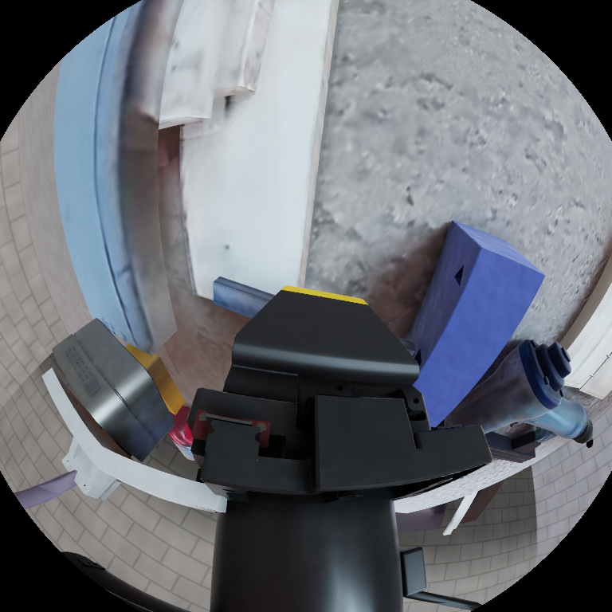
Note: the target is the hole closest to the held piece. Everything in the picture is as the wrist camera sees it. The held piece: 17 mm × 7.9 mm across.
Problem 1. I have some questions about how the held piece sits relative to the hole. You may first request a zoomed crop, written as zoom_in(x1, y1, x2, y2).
zoom_in(360, 310, 470, 420)
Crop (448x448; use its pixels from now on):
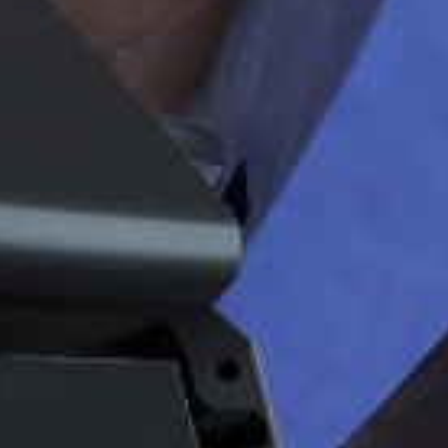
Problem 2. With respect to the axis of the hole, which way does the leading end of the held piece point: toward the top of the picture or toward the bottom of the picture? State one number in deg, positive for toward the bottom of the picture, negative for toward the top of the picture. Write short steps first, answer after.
Leading end at [196, 189]
10 mm back along its center line: [136, 170]
If it were straight, that would be at [133, 174]
The difference has a component of 4.6 px toward the top of the picture
At about 7.04 px/mm, that's 4.6 / 7.04 = 0.7 mm
Its rear end leans asin(0.7 / 10) = 4° that way, so its leading end points toward the bottom of the picture
=> 4
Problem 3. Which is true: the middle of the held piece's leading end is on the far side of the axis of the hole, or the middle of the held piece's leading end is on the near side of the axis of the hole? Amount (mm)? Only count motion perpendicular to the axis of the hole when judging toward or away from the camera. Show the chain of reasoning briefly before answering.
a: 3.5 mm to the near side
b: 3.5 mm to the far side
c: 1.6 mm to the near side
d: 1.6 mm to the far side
Leading end at [196, 189], hole at [217, 234]
Gap along the axis ≈ 3.8 mm
Pushed straight in, it lands at [220, 195]
Its miss has a component of 7.3 px to the far side
Scale that way ≈ 2.07 px/mm
Offset = 7.3 / 2.07 = 3.5 mm
=> b
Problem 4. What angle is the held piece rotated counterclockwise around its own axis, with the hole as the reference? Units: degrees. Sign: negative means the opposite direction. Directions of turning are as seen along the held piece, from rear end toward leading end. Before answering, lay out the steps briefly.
Across its leading end, its midline runs from [169, 227] to [225, 149]
Matched to the hole, that would run from [169, 226] to [225, 149]
So it's rolled about 1° counterclockwise
=> 1
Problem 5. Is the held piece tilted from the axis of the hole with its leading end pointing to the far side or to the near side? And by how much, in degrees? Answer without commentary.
Far side, 6°
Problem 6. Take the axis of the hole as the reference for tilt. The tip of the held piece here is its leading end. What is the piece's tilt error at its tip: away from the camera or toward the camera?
The tip is off by 6° away from the camera.
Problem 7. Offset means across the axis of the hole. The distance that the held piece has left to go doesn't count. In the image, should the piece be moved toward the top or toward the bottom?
Bottom
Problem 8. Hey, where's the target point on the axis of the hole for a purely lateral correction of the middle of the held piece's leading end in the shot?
[193, 228]
